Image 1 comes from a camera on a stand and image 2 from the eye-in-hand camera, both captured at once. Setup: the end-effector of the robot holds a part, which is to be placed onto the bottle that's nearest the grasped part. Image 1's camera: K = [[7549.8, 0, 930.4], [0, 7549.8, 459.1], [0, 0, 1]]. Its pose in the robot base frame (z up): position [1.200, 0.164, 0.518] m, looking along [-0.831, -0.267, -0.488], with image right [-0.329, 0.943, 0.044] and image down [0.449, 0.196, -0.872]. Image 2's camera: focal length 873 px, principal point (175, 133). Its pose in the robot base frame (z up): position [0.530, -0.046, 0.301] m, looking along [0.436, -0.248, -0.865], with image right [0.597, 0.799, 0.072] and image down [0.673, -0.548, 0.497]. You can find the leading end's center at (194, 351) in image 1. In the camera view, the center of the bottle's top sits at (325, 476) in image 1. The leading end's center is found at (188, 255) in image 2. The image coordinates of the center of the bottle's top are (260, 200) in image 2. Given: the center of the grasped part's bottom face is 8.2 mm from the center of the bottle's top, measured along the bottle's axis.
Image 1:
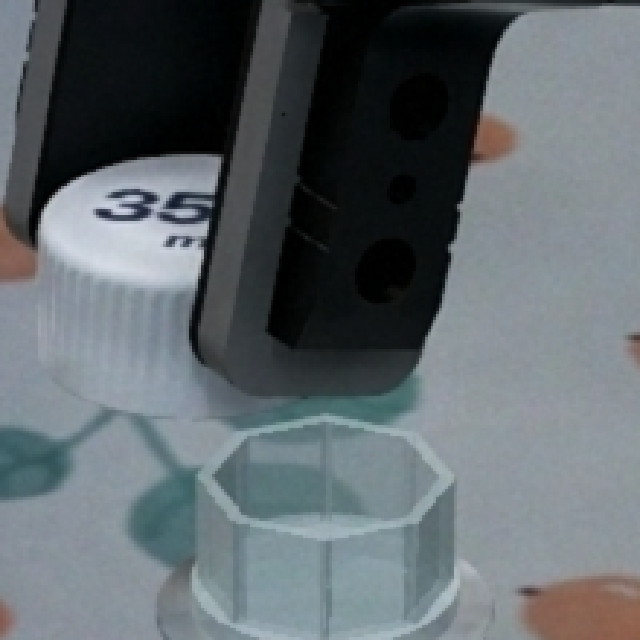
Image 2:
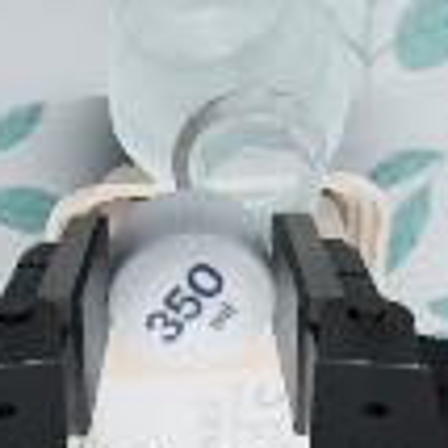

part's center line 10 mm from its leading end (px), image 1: (194, 257)
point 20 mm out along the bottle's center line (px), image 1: (326, 291)
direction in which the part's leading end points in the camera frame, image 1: [-0.04, 0.89, 0.45]
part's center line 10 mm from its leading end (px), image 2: (191, 288)
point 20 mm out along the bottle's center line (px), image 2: (278, 265)
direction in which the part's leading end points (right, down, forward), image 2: [-0.04, -0.48, 0.88]
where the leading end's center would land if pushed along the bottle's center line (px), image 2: (184, 229)
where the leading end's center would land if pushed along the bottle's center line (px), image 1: (194, 427)
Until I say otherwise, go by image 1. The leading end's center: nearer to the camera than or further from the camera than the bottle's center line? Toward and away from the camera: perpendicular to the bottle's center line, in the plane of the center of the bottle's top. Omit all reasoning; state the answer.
further
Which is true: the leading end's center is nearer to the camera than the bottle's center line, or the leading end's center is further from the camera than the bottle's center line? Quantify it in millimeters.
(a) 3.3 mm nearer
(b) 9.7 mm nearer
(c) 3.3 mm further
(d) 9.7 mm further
d
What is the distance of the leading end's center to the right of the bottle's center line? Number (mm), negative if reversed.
-12.5
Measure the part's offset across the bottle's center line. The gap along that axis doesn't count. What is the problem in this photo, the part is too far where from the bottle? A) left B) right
A
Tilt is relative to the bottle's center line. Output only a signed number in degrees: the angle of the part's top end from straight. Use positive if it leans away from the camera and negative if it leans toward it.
2.3
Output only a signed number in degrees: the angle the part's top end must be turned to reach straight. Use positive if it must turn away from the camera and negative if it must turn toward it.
-2.3
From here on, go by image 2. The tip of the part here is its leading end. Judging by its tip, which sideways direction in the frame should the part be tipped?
Left
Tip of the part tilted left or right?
Right
